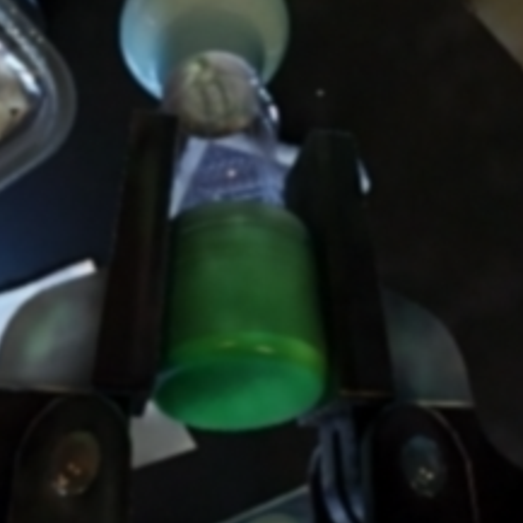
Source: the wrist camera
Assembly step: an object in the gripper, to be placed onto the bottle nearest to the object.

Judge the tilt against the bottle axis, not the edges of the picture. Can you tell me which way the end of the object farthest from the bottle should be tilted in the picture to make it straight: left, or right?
Right
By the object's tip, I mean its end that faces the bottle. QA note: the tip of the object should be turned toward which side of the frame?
Left
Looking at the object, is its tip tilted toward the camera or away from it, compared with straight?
toward
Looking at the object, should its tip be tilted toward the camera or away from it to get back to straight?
away
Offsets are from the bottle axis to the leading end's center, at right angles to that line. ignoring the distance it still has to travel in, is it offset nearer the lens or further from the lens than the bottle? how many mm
further from the lens, 5.2 mm
